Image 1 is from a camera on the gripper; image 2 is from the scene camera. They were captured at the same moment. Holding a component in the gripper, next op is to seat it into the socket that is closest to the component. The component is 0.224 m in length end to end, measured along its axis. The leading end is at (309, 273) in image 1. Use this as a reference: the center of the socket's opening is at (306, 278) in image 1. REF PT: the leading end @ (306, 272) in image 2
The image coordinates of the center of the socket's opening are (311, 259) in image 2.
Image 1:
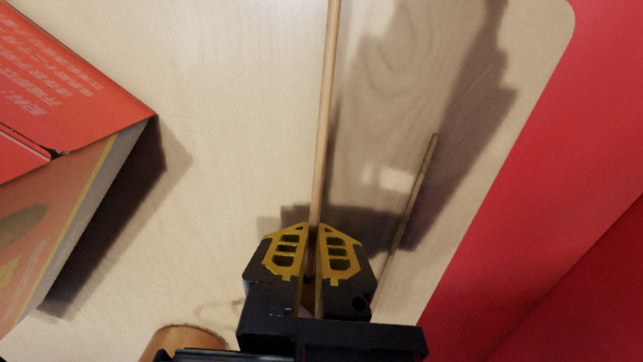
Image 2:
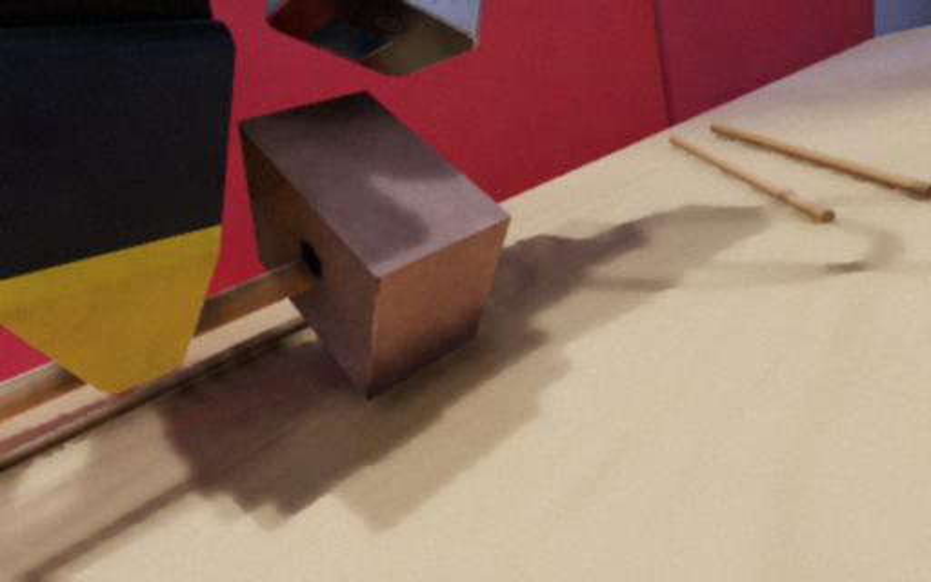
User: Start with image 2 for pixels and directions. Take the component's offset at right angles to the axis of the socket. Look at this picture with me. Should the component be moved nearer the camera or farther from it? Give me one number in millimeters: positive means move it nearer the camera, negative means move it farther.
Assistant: +2.6 mm
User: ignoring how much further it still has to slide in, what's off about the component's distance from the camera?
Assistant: it's too far
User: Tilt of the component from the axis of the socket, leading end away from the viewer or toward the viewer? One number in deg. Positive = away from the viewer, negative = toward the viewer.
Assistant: 1
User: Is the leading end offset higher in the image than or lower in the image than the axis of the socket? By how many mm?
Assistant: Lower, 2.6 mm
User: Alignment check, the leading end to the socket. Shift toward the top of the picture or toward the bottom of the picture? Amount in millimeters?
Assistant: Up, 2.6 mm
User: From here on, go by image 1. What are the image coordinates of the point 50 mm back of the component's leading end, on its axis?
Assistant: (313, 226)
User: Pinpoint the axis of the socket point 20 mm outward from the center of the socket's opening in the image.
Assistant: (308, 260)
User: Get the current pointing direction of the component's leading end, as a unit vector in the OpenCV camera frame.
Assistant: [-0.09, 0.85, 0.52]
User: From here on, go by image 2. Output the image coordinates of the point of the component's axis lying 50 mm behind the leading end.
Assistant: (83, 367)
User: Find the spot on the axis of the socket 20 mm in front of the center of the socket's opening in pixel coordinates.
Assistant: (232, 291)
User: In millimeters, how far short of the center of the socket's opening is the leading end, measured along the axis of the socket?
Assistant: 1.7 mm
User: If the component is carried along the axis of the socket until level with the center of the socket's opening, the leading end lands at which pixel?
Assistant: (312, 270)
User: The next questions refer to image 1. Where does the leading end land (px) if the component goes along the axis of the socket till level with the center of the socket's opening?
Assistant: (309, 275)
